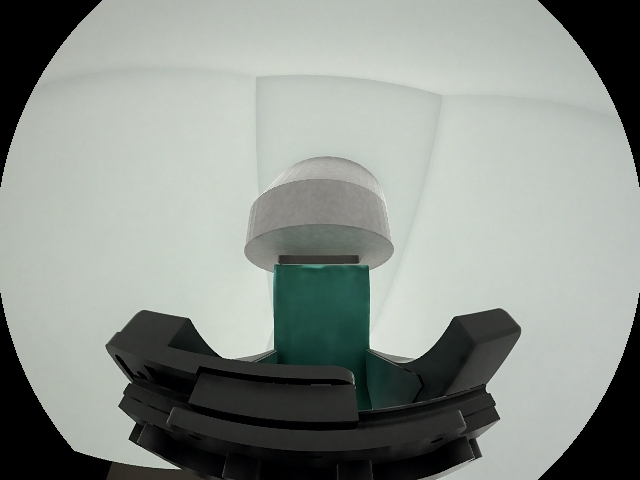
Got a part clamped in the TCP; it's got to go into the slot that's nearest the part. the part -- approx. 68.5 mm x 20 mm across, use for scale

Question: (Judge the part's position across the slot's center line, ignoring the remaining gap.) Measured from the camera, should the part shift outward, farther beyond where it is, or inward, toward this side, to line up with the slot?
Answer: Outward
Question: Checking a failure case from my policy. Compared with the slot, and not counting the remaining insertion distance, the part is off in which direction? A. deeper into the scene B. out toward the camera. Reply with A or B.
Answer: B
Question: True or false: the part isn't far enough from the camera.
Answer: True
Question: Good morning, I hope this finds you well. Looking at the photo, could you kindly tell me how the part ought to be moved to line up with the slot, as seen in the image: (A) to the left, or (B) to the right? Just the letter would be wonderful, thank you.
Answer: A
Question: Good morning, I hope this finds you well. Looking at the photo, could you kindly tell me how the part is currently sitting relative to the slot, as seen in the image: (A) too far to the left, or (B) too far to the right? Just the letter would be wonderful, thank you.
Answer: B
